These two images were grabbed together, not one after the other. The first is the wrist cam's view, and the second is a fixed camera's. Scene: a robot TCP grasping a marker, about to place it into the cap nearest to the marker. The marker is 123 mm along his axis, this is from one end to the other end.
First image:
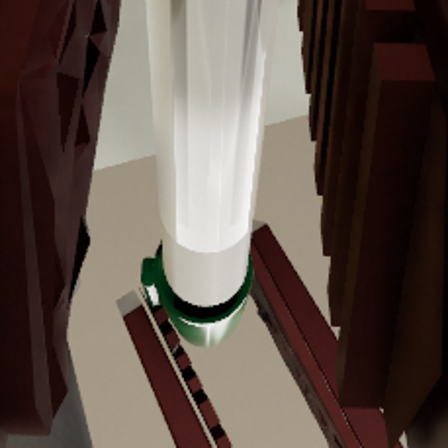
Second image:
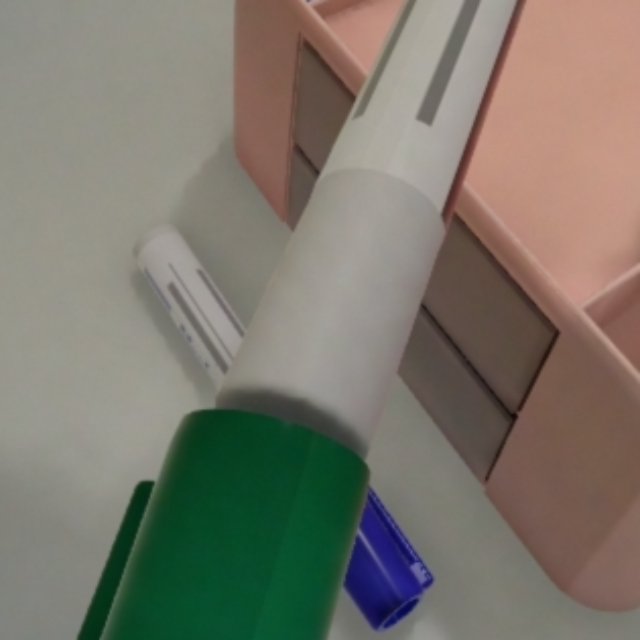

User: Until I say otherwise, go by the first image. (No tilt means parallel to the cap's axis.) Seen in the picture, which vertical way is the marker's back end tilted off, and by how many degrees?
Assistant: Up, 9°
